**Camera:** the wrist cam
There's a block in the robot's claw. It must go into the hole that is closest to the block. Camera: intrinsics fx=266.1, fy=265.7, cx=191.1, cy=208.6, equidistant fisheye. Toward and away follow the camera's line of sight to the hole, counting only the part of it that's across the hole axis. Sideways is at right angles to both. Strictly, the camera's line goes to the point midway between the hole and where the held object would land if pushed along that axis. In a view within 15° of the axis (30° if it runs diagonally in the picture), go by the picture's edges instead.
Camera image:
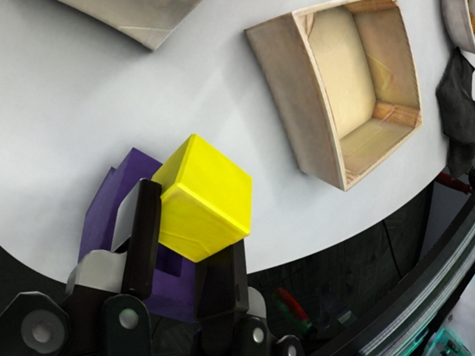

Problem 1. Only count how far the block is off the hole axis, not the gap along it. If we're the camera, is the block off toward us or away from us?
toward us

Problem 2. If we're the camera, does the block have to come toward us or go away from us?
away from us

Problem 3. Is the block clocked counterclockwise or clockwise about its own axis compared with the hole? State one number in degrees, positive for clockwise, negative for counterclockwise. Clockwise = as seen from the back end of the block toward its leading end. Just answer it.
7

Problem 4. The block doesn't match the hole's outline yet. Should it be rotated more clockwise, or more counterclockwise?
It should be rotated more counterclockwise.

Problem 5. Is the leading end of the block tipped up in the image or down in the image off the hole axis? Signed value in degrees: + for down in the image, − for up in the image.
0

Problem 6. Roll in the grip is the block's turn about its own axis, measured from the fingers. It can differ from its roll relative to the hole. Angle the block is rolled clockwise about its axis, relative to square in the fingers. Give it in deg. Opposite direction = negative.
12

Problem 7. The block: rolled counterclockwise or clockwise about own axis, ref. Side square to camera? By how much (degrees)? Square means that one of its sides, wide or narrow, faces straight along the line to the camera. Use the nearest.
27 degrees counterclockwise
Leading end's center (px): (173, 218)
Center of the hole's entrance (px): (155, 238)
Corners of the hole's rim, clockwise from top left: (132, 199), (186, 225), (180, 278), (117, 253)
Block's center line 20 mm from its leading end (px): (204, 194)
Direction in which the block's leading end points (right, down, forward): [-0.60, 0.45, 0.66]
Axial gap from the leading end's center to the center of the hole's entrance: 19.5 mm
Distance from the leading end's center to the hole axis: 3.3 mm
